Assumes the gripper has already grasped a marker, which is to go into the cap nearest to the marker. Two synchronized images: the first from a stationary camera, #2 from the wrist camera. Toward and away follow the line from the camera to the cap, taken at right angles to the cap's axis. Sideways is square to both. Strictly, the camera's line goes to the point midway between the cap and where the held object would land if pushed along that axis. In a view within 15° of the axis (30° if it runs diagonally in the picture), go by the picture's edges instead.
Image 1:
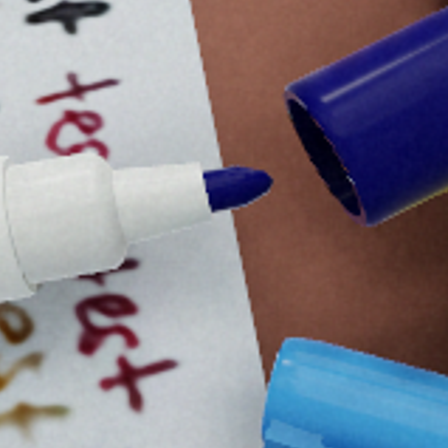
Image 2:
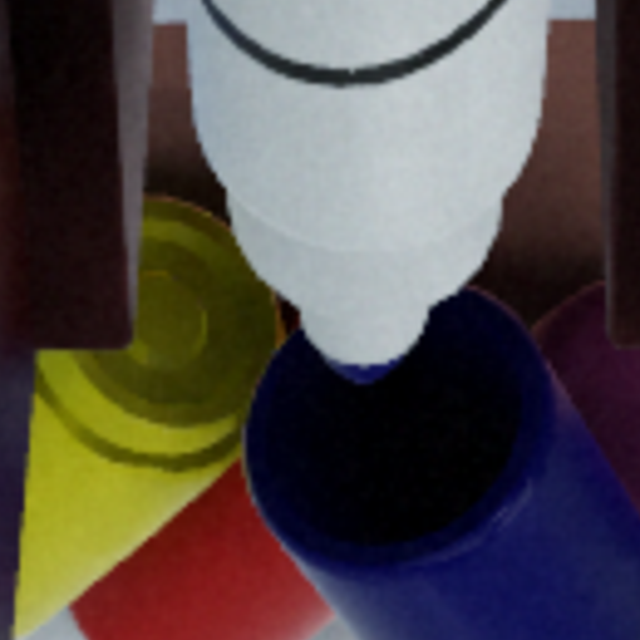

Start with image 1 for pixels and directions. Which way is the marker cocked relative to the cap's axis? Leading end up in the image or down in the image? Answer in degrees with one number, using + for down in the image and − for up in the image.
+17

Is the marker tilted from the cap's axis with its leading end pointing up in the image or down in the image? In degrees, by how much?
Down, 17°

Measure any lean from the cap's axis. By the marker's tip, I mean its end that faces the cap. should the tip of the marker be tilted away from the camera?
yes

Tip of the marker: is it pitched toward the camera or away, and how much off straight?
Toward, 8°

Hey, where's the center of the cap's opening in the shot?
[323, 157]

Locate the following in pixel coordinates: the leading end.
[274, 180]

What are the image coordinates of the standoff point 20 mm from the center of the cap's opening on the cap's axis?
[145, 244]

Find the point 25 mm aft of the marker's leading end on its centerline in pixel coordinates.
[37, 221]

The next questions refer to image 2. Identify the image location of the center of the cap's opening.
[392, 419]

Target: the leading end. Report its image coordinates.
[362, 370]

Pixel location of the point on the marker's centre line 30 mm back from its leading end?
[367, 65]

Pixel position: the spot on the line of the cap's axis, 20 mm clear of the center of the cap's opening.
[264, 233]

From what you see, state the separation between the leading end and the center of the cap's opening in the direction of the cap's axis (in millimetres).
5 mm

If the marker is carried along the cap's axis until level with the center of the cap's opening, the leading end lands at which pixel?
[394, 417]

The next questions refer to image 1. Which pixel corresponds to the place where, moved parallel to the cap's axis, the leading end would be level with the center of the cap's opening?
[322, 156]

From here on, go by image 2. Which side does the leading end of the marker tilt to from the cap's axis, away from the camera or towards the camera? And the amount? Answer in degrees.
Away, 10°

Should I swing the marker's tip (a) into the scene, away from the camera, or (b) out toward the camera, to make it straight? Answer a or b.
b
